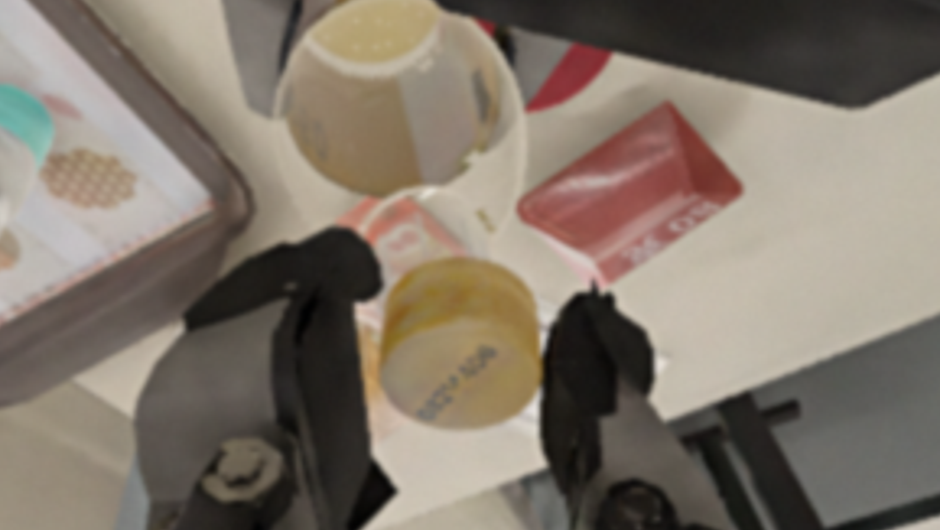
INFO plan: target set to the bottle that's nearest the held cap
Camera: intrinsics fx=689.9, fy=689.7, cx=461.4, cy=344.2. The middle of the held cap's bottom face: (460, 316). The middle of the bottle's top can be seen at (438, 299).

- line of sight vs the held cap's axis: 43°
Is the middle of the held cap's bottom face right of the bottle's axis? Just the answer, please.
yes
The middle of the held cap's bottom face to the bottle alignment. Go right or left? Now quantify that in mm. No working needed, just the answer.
left, 3.4 mm
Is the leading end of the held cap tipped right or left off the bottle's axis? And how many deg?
right, 9°
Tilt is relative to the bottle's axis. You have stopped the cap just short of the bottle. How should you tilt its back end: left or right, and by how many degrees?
Right, 9°
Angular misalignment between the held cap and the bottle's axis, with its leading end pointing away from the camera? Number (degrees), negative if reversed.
3
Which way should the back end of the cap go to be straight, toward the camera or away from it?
Away from the camera, by 3°.
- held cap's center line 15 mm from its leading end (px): (460, 374)
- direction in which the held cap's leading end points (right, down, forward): [0.00, -0.71, 0.71]
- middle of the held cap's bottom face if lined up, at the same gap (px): (442, 315)
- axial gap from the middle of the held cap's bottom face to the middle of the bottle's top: 4.5 mm
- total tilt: 10°
